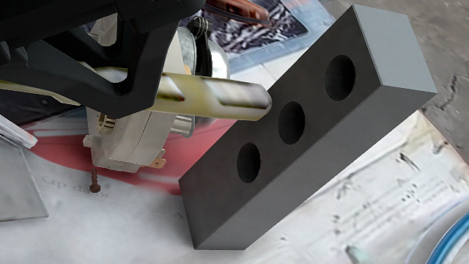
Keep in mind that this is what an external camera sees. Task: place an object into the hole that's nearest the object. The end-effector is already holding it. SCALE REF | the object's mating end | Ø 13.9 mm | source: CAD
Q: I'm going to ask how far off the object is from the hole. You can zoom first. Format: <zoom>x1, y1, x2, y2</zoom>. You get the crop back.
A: <zoom>110, 0, 330, 220</zoom>
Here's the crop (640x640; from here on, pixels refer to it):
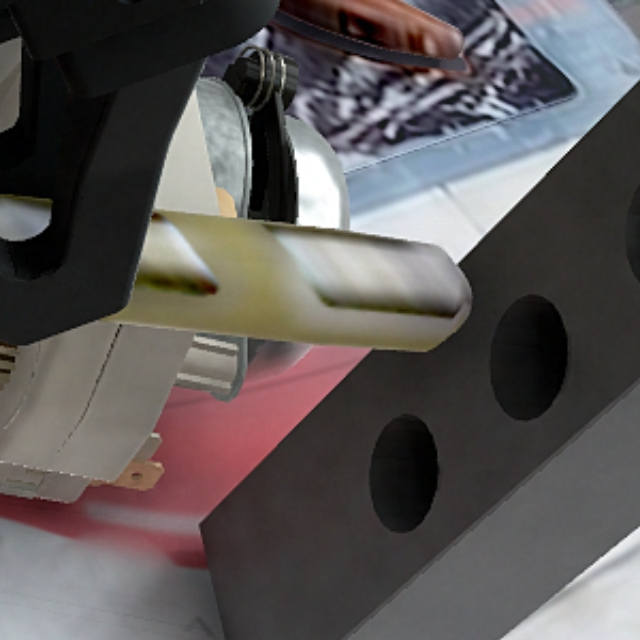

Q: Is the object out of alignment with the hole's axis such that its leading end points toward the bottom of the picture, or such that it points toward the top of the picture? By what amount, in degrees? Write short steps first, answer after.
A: Leading end at [459, 301]
30 mm back along its center line: [256, 279]
If it were straight, that would be at [259, 277]
The difference has a component of 2.7 px toward the bottom of the picture
At about 8.24 px/mm, that's 2.7 / 8.24 = 0.3 mm
Its rear end leans asin(0.3 / 30) = 1° that way, so its leading end points toward the top of the picture
Answer: up, 1°

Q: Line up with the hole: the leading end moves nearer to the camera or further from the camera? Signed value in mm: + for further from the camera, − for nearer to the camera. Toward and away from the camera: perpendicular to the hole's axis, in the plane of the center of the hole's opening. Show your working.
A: Leading end at [459, 301], hole at [527, 357]
Gap along the axis ≈ 6.7 mm
Pushed straight in, it lands at [500, 306]
Its miss has a component of 32.6 px further from the camera
Scale that way ≈ 4.72 px/mm
Offset = 32.6 / 4.72 = 6.9 mm
Answer: -6.9

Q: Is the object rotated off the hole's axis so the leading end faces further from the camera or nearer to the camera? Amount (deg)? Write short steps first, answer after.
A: Leading end at [459, 301]
30 mm back along its center line: [256, 279]
If it were straight, that would be at [259, 277]
The difference has a component of 3.3 px further from the camera
At about 4.3 px/mm, that's 3.3 / 4.3 = 0.8 mm
Its rear end leans asin(0.8 / 30) = 2° that way, so its leading end points nearer to the camera
Answer: nearer, 2°
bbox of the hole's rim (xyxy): [489, 295, 567, 420]
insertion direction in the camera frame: [0.83, 0.08, 0.56]
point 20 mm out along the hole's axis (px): [398, 343]
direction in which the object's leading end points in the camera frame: [0.84, 0.07, 0.54]
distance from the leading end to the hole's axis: 9.3 mm
